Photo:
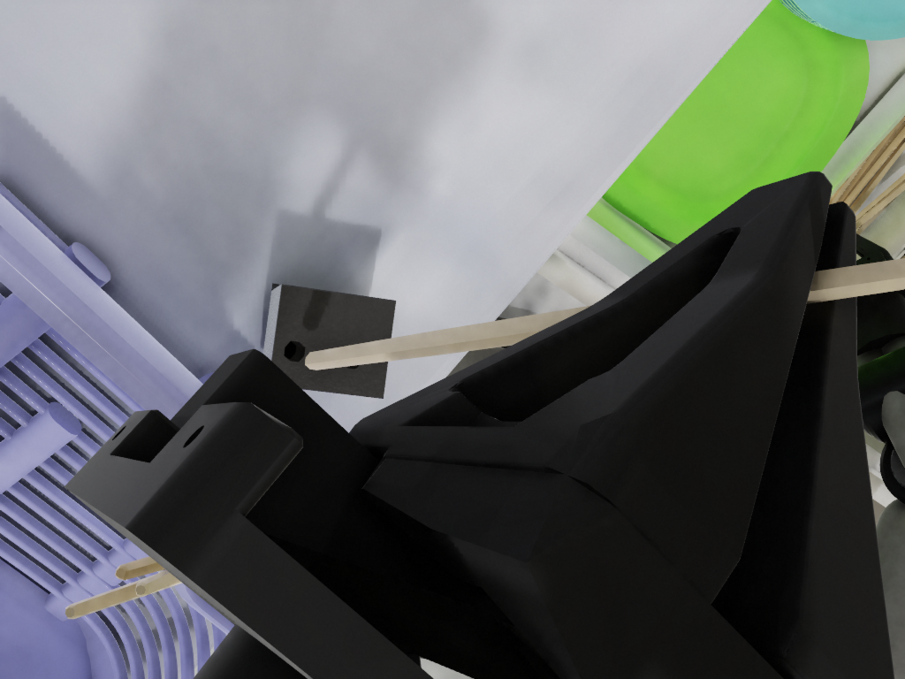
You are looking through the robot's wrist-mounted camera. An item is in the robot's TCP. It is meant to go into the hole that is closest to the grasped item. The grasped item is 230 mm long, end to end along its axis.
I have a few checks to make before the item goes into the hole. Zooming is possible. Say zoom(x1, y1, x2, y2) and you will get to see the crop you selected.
zoom(260, 320, 360, 420)
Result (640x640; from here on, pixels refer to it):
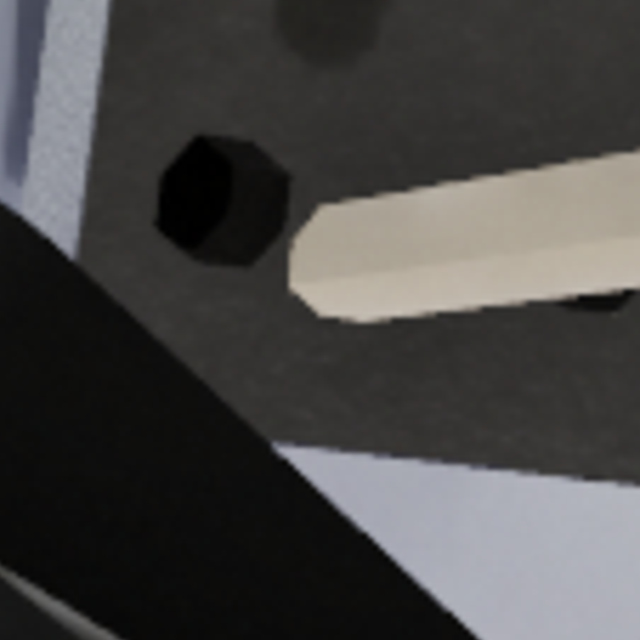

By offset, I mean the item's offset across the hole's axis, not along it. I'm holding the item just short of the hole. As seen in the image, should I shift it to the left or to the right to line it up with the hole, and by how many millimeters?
To the left, 4.1 mm

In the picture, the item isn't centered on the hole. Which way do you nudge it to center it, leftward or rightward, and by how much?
Leftward, 4.1 mm

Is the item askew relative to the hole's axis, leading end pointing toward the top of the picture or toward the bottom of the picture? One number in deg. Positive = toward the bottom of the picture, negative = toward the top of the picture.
5

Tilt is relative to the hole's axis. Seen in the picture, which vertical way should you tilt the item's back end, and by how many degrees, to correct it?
Down, 5°

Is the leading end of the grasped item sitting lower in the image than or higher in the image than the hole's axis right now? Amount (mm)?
2.9 mm lower

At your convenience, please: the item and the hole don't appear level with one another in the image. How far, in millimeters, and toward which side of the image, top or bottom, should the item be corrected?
Toward the top, 2.9 mm

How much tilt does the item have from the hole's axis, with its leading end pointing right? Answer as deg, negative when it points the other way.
-13

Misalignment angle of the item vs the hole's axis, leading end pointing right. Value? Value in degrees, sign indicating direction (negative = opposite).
-13
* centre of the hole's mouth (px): (223, 201)
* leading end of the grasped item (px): (336, 264)
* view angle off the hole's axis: 5°
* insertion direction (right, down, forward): [-0.25, -0.01, 0.97]

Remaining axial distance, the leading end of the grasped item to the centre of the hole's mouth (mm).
Hard to tell from nearly end-on: about 0 to 30 mm. A look from the side would settle it.
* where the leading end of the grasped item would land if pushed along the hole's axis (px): (299, 252)
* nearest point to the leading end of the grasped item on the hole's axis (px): (256, 210)
